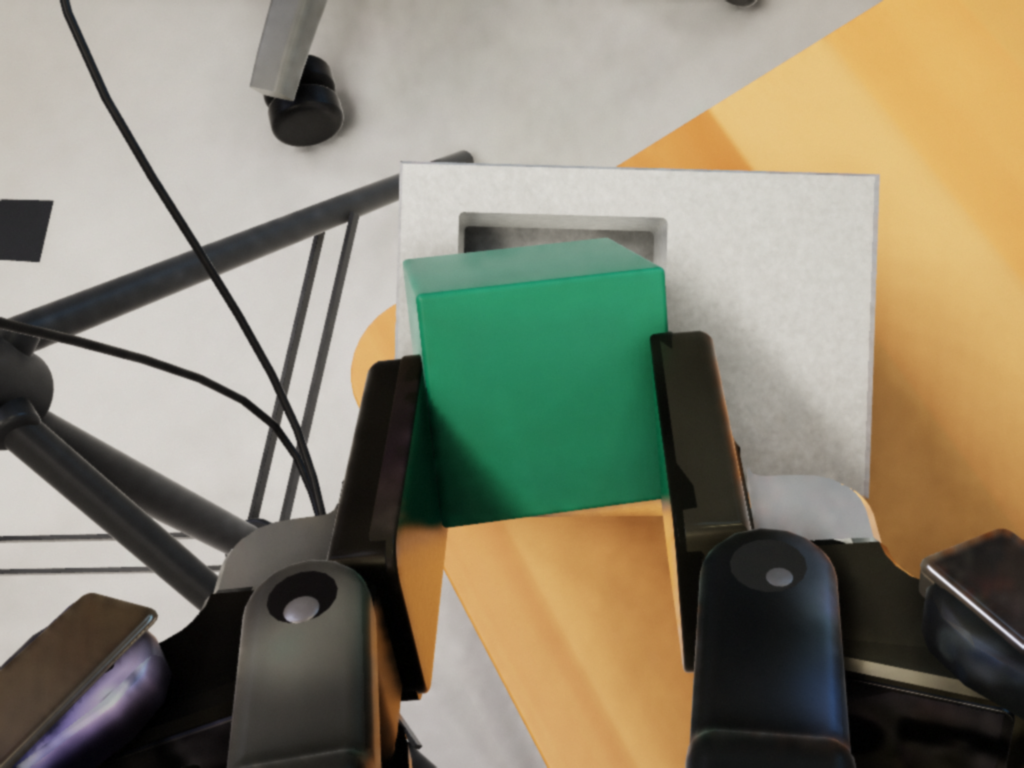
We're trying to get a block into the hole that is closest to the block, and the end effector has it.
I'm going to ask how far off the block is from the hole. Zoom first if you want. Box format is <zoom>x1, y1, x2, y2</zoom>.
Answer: <zoom>200, 120, 740, 660</zoom>
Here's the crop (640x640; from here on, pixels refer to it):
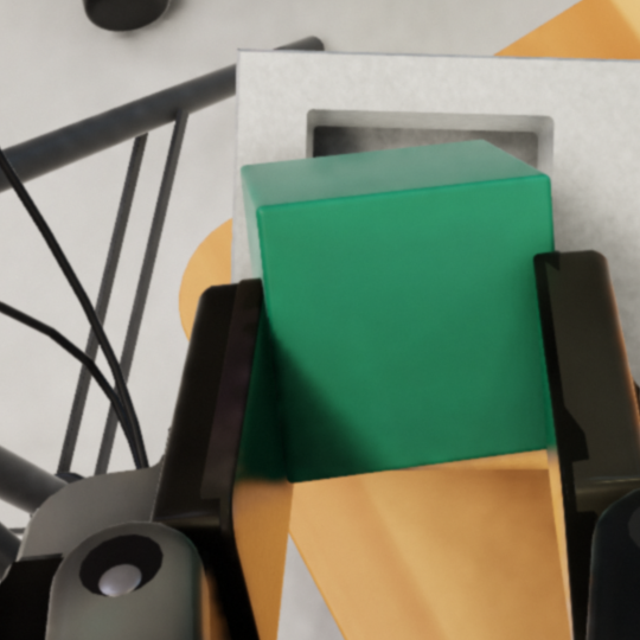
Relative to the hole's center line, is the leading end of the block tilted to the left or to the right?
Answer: Left
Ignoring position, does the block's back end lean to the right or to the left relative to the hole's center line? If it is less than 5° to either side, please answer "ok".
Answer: Right
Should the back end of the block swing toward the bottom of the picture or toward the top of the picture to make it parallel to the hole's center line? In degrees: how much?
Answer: 13° up
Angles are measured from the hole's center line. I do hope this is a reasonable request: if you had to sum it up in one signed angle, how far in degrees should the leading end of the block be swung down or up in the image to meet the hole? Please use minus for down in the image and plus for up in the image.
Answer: -13°
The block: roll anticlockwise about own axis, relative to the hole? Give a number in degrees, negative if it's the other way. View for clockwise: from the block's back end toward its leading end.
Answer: 8
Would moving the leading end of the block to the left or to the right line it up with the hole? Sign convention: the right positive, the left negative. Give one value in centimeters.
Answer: 0.7
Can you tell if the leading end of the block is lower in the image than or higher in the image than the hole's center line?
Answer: Lower
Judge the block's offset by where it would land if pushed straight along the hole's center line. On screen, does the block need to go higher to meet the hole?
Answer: Yes
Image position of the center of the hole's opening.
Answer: [427, 234]
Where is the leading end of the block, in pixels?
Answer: [374, 270]
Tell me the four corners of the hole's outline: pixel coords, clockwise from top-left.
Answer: [307, 108], [555, 115], [547, 358], [300, 351]
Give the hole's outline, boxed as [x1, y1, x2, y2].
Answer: [300, 108, 555, 358]
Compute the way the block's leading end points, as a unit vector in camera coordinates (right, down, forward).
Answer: [-0.14, -0.24, 0.96]
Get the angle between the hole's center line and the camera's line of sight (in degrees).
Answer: 3
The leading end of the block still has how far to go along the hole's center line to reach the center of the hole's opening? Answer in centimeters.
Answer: Can't tell exactly when looking along the axis: roughly 0.3 to 2.1 cm. A look from the side would help.
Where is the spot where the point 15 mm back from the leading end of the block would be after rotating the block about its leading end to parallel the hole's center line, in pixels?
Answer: [374, 268]
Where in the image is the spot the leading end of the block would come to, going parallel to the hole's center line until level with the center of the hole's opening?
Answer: [375, 270]
